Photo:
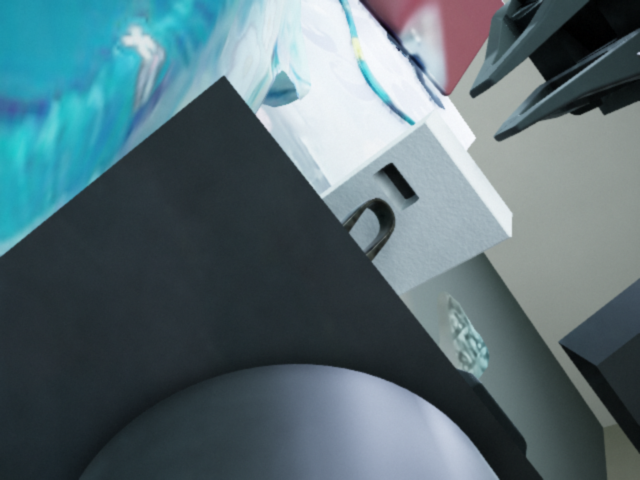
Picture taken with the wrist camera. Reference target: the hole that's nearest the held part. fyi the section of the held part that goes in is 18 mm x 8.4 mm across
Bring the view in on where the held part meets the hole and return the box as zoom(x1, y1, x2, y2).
zoom(320, 130, 460, 270)
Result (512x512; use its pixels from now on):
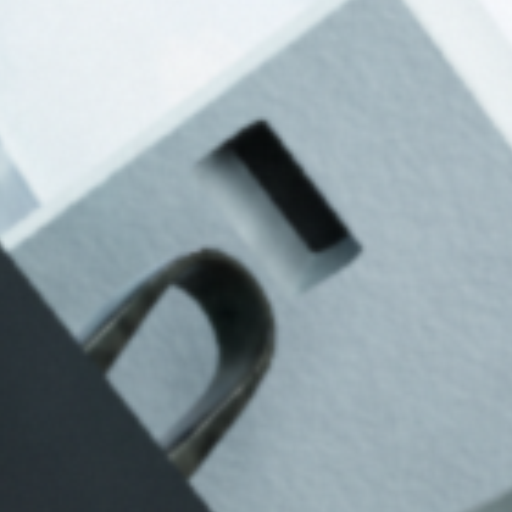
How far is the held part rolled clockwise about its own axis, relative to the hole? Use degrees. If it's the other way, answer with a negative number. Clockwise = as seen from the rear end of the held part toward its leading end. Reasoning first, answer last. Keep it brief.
Across its leading end, its midline runs from [206, 255] to [256, 321]
Matched to the hole, that would run from [205, 256] to [257, 321]
So it's rolled about 2° clockwise
=> 2
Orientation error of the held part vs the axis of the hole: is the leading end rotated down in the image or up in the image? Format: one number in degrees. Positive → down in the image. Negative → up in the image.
-14
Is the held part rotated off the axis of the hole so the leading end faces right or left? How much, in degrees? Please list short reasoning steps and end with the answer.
Leading end at [231, 288]
20 mm back along its center line: [144, 390]
If it were straight, that would be at [186, 360]
The difference has a component of 43.5 px left
At about 9.47 px/mm, that's 43.5 / 9.47 = 4.6 mm
Its rear end leans asin(4.6 / 20) = 13° that way, so its leading end points right
=> right, 13 deg
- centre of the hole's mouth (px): [276, 210]
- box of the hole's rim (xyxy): [187, 115, 366, 301]
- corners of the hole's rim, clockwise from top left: [187, 168], [261, 115], [366, 253], [290, 301]
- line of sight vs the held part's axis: 44 deg
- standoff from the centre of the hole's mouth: 24.3 mm
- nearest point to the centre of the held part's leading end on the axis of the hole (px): [230, 281]
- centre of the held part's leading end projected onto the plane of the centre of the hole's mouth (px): [277, 216]
